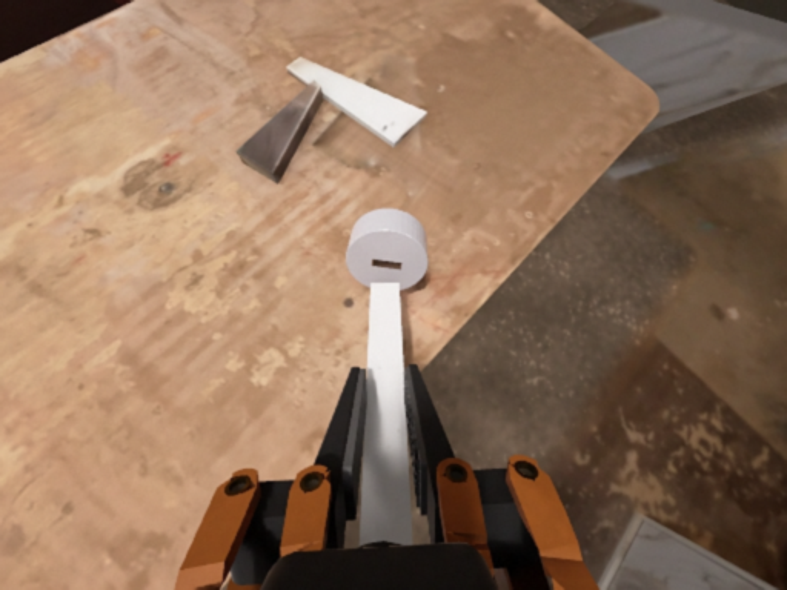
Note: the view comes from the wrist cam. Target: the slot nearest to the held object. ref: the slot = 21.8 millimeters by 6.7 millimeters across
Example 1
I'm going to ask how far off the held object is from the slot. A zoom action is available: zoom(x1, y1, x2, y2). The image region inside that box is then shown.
zoom(320, 220, 480, 380)
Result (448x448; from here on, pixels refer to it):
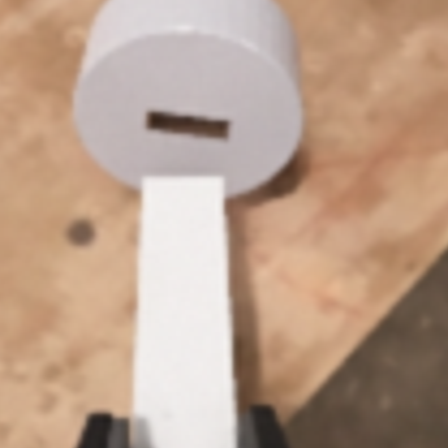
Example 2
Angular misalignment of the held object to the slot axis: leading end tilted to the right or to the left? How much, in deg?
left, 3.9°
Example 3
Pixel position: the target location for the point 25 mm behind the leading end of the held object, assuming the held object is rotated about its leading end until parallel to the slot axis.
(176, 259)
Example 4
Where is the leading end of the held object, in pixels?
(183, 184)
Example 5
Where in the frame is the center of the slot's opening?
(187, 125)
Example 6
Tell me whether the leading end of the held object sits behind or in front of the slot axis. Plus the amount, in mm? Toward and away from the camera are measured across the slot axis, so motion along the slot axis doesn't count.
in front, 0.7 mm
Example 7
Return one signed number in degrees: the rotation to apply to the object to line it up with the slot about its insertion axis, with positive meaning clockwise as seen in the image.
7.7
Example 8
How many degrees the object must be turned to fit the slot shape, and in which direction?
7.7° clockwise
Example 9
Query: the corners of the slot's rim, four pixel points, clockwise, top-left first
(151, 111), (227, 121), (223, 138), (149, 128)
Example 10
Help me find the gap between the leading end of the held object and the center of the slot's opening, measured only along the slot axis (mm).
24.0 mm
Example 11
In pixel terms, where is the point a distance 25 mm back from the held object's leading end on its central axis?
(183, 259)
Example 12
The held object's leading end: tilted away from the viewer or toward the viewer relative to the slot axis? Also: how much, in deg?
away, 0.5°
